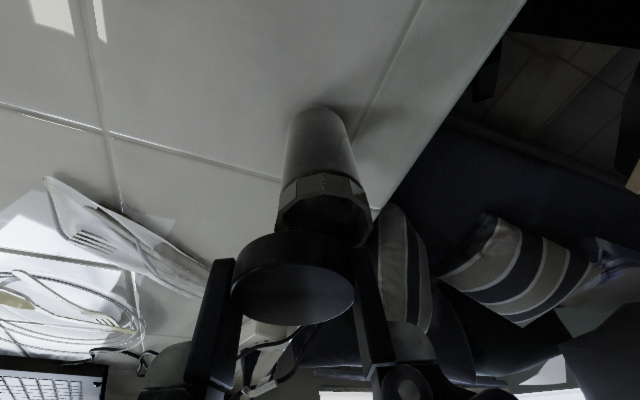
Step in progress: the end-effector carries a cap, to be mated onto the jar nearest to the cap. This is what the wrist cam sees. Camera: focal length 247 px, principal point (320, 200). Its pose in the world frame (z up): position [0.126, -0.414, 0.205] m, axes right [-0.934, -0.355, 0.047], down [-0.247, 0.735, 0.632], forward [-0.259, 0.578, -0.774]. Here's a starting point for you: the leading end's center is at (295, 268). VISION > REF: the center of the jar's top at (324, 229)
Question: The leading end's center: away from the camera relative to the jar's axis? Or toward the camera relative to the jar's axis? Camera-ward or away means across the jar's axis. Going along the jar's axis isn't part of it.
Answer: away

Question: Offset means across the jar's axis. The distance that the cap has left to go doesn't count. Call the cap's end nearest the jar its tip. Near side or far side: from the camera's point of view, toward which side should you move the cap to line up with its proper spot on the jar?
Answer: Near side

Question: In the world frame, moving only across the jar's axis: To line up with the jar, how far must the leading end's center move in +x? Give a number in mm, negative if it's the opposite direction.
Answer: -7.1

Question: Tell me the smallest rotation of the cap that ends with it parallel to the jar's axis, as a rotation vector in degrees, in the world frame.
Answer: [1, 1, 0]

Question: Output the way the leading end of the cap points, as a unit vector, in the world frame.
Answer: [0.02, -0.02, -1.00]

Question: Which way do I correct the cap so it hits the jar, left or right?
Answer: right

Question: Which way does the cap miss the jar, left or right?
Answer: left

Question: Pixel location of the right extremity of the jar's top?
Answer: (373, 228)

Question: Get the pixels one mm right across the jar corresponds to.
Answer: 2.5

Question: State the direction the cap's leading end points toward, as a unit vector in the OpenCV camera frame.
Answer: [-0.06, -0.65, 0.76]

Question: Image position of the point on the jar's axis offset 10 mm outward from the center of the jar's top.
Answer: (325, 249)

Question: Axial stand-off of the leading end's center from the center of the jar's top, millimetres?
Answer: 9.7 mm

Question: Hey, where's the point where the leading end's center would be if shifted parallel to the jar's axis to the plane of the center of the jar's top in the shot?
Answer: (295, 249)

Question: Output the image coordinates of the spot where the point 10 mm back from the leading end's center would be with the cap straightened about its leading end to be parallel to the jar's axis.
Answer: (294, 291)
